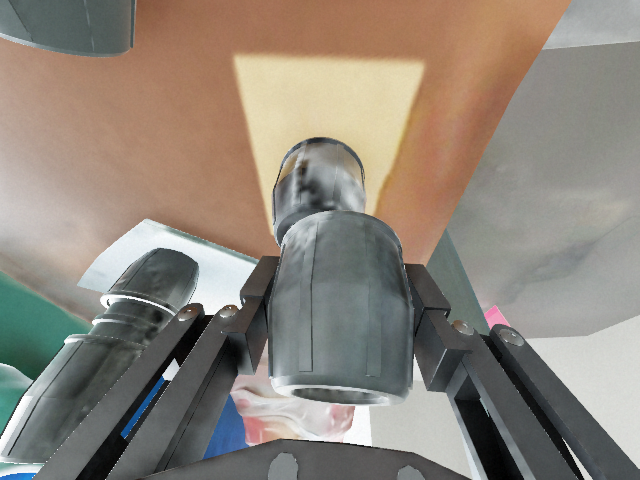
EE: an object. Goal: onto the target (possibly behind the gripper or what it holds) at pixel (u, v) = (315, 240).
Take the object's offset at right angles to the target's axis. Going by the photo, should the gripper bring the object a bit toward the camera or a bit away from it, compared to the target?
A bit toward the camera, 2.7 mm.

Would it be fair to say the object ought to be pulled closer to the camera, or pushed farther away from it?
pulled

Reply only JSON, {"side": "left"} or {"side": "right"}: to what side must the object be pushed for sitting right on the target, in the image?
{"side": "left"}

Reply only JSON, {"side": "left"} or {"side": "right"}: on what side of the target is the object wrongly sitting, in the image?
{"side": "right"}

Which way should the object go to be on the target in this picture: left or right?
left
